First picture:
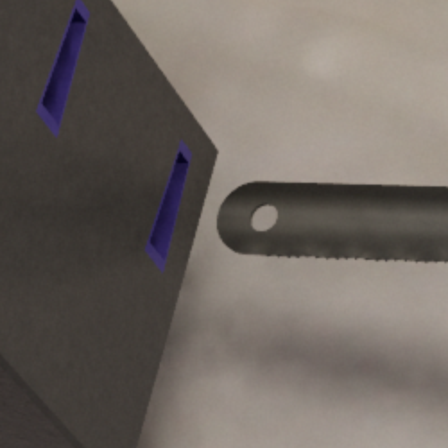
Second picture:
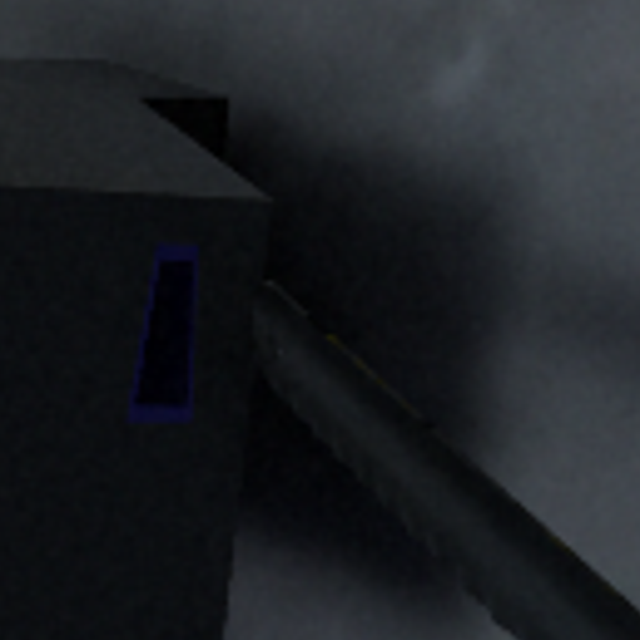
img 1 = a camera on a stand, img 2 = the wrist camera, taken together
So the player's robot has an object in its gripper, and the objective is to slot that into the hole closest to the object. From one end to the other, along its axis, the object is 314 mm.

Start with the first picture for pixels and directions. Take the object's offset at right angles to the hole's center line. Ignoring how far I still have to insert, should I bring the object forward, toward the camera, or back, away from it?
I should bring it forward.
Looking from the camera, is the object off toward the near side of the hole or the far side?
Far side
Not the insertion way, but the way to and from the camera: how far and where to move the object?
7.2 mm closer to the camera
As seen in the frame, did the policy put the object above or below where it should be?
Below
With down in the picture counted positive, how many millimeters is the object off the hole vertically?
1.3 mm
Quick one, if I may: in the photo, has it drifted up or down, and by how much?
Down, 1.3 mm
